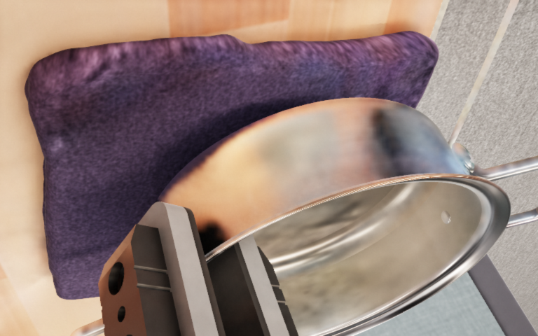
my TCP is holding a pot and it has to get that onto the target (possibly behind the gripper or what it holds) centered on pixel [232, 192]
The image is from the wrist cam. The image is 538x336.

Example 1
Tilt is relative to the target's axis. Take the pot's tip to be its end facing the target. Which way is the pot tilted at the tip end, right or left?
Right

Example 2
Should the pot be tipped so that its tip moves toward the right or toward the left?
Its tip should move toward the left.

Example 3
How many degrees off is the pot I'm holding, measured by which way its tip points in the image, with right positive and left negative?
2°

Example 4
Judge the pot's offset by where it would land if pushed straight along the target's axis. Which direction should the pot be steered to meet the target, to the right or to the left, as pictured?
It should be steered to the left.

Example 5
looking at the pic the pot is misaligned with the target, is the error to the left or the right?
to the right

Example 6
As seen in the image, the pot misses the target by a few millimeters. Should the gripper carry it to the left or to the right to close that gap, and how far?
To the left, 16.3 mm

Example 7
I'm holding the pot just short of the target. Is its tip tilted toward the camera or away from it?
Toward the camera.

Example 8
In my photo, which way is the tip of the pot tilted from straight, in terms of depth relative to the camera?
Toward the camera

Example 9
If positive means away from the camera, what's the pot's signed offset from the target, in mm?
-4.4 mm

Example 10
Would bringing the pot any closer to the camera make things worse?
Yes
